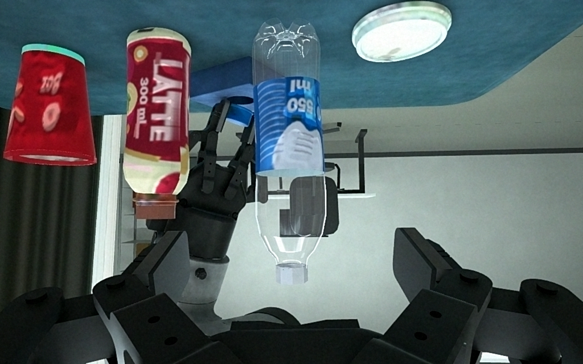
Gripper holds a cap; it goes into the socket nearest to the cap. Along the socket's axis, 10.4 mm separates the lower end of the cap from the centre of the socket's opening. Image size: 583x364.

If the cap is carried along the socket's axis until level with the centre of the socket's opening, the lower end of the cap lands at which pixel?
[240, 99]
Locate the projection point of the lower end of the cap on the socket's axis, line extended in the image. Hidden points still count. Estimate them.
[240, 109]
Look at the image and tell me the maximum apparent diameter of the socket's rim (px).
29 px
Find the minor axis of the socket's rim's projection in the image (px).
9 px
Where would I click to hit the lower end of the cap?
[240, 108]
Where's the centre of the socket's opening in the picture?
[240, 100]
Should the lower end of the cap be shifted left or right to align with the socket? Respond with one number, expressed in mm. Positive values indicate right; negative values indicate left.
0.1
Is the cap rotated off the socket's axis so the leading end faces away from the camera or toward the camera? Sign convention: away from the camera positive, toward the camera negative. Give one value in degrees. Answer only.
-3
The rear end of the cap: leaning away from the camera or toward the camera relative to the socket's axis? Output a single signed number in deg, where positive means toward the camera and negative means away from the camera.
-3
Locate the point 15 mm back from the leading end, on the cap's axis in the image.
[236, 120]
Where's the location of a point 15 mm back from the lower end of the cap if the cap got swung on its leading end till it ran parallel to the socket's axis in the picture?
[240, 120]
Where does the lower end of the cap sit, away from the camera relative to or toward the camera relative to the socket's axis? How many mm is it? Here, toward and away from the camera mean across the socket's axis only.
Can't tell exactly from this view: somewhere between 5.0 mm toward and 12.0 mm away. A closer look or another angle would help.
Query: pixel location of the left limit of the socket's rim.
[225, 99]
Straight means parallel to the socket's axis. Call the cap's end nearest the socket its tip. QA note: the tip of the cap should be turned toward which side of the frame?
Left
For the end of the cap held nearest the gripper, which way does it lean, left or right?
left
